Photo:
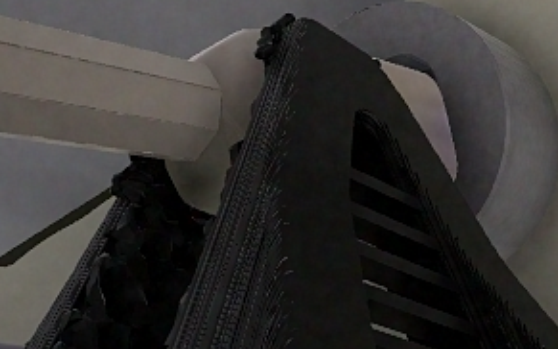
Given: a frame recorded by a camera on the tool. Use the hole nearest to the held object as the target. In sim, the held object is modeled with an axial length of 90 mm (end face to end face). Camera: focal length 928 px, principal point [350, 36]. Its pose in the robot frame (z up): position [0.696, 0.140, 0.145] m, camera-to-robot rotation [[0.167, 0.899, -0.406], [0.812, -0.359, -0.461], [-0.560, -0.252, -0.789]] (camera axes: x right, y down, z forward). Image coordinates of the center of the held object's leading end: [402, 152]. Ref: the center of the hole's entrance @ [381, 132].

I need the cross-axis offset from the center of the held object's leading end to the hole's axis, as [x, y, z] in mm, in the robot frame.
[-5.2, -4.3, 0.0]
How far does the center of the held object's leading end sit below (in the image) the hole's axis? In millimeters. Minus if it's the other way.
+2.0
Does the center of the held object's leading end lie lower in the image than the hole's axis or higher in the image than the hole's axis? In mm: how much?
lower, 2.0 mm
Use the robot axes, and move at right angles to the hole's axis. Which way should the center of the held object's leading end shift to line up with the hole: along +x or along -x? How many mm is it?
-x, 5.2 mm
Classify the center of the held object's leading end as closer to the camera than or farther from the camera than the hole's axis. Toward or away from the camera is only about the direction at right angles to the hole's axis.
closer
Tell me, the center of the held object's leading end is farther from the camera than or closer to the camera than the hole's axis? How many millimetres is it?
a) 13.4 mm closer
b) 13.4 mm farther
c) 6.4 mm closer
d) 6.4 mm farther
c
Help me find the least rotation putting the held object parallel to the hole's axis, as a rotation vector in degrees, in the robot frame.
[-7, 0, 0]
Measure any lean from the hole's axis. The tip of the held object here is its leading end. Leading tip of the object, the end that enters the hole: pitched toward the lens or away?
Toward the lens
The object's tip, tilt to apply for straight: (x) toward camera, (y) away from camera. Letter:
y
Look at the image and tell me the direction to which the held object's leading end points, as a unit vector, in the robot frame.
[0.00, 0.11, -0.99]
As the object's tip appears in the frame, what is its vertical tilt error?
Tip tilted up
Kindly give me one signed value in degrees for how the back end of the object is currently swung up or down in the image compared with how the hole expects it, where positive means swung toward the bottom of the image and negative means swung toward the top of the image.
+4°
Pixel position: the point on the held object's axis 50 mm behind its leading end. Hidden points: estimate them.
[136, 102]
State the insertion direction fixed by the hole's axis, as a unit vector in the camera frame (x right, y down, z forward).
[0.56, 0.25, 0.79]
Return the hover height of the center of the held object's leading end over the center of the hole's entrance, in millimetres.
2.5 mm
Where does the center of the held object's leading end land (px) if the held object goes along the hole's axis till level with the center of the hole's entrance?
[410, 154]
